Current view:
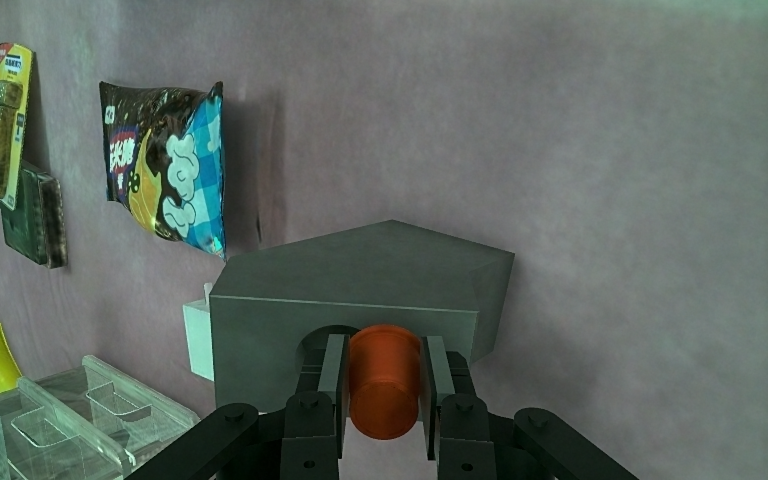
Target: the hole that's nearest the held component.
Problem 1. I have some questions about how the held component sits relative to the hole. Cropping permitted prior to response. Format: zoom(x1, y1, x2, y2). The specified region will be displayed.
zoom(170, 150, 500, 480)
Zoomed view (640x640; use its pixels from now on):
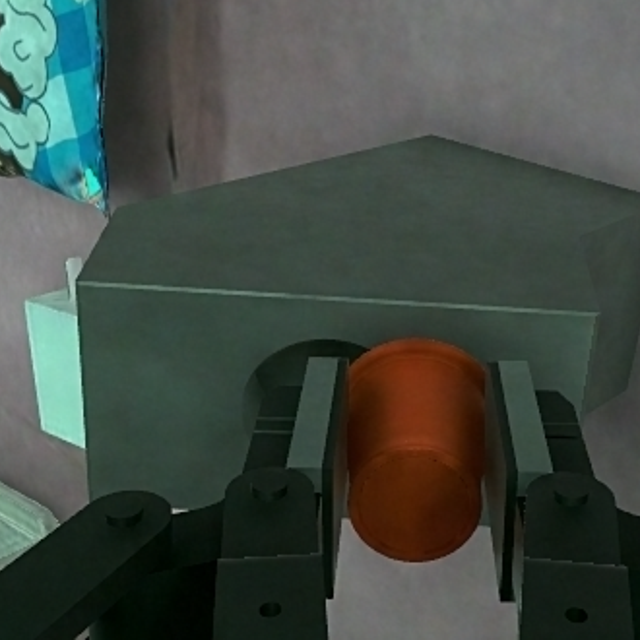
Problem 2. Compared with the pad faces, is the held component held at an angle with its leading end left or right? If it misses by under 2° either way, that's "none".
none
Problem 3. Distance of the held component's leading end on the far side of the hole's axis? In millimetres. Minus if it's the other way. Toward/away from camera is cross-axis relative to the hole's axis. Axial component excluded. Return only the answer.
-6.2
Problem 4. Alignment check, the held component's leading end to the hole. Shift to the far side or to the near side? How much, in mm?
6.2 mm to the far side
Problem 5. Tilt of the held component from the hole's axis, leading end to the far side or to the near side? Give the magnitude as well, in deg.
6° to the far side
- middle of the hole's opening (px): (327, 413)
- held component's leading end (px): (416, 413)
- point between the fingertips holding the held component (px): (416, 428)
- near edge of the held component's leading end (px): (422, 336)
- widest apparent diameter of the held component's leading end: 170 px
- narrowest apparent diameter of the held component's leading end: 150 px
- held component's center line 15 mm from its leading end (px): (415, 459)
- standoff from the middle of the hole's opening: 7.0 mm
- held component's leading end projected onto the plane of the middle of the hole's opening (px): (416, 391)
